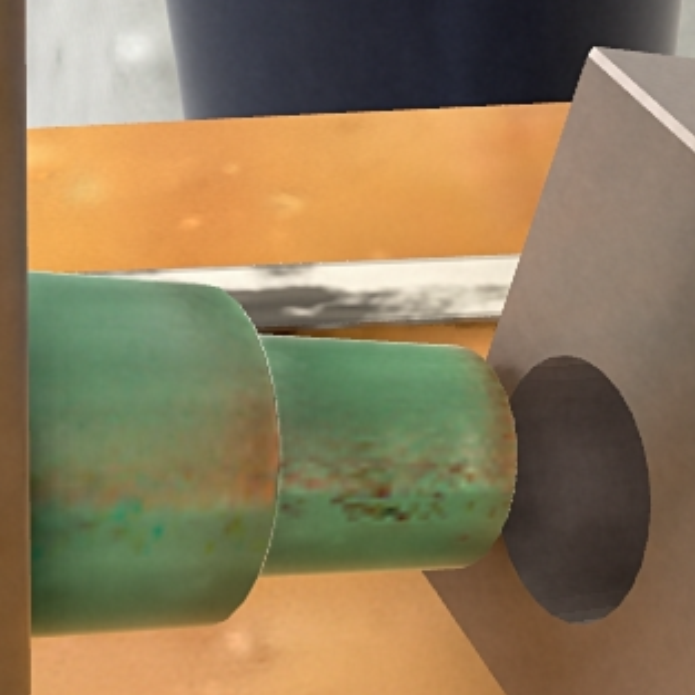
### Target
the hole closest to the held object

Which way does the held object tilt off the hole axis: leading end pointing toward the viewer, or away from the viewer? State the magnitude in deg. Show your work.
If it were straight, the held object would be seen about 59° from end-on
It's seen about 57° from end-on
Its rear end leans 59 - 57 = 2° toward the viewer, so its leading end points away from the viewer
=> Away, 2°
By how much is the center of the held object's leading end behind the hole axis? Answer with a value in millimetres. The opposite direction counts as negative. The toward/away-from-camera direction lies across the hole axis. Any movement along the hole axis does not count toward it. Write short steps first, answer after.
Leading end at x=457, y=457, hole at x=567, y=490
Gap along the axis ≈ 5.4 mm
Pushed straight in, it lands at x=508, y=453
Its miss has a component of 56.0 px away from the viewer
Scale that way ≈ 6.23 px/mm
Offset = 56.0 / 6.23 = 9.0 mm
=> 9.0
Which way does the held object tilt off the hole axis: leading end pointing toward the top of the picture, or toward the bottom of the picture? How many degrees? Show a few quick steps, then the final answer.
Leading end at x=457, y=457
30 mm back along its center line: x=133, y=457
If it were straight, that would be at x=129, y=479
The difference has a component of 21.7 px toward the top of the picture
At about 12.78 px/mm, that's 21.7 / 12.78 = 1.7 mm
Its rear end leans asin(1.7 / 30) = 3° that way, so its leading end points toward the bottom of the picture
=> Down, 3°
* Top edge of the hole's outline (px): x=557, y=355
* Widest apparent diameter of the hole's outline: 268 px
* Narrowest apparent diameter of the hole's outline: 154 px
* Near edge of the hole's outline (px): x=650, y=485
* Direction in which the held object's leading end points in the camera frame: [0.77, -0.01, 0.64]
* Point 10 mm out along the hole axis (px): x=469, y=498
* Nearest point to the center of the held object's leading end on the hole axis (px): x=515, y=494
